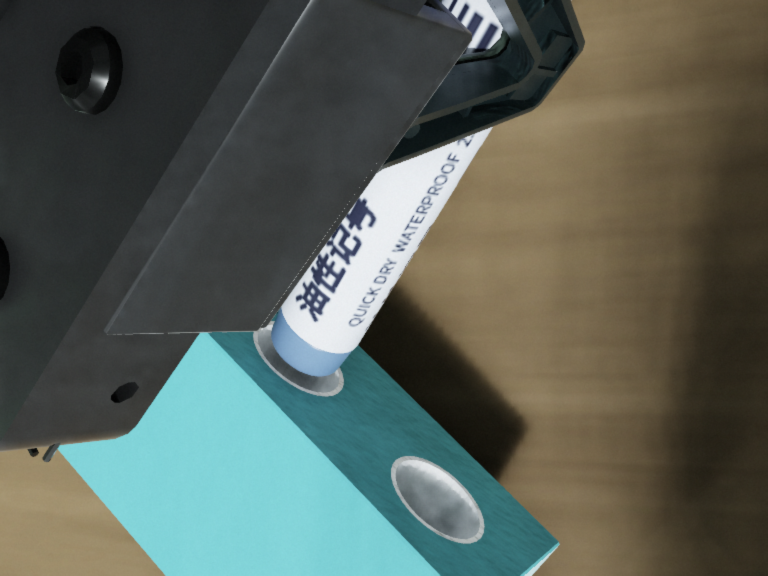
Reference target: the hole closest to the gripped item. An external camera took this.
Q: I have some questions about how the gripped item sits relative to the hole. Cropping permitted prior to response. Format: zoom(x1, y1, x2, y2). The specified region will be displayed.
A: zoom(100, 60, 510, 470)
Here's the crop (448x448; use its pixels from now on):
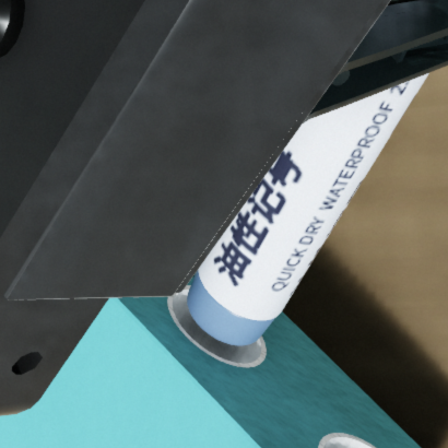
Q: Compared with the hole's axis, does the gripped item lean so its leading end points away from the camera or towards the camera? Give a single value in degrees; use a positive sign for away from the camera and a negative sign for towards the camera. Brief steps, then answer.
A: If it were straight, the gripped item would be seen about 60° from end-on
It's seen about 51° from end-on
Its back end leans 60 - 51 = 9° towards the camera, so its leading end points away from the camera
Answer: 9
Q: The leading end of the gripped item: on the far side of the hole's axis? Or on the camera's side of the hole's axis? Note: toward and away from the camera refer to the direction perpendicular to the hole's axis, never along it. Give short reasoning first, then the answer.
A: Leading end at (223, 315), hole at (217, 325)
Gap along the axis ≈ 3.6 mm
Pushed straight in, it lands at (213, 330)
Its miss has a component of 6.1 px towards the camera
Scale that way ≈ 2.87 px/mm
Offset = 6.1 / 2.87 = 2.1 mm
Answer: Camera's side
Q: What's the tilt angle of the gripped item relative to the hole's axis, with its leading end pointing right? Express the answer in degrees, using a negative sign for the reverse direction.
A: 3
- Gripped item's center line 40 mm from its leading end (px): (320, 144)
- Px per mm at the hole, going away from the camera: 2.8
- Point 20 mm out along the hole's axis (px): (272, 242)
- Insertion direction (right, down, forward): [-0.51, 0.75, 0.43]
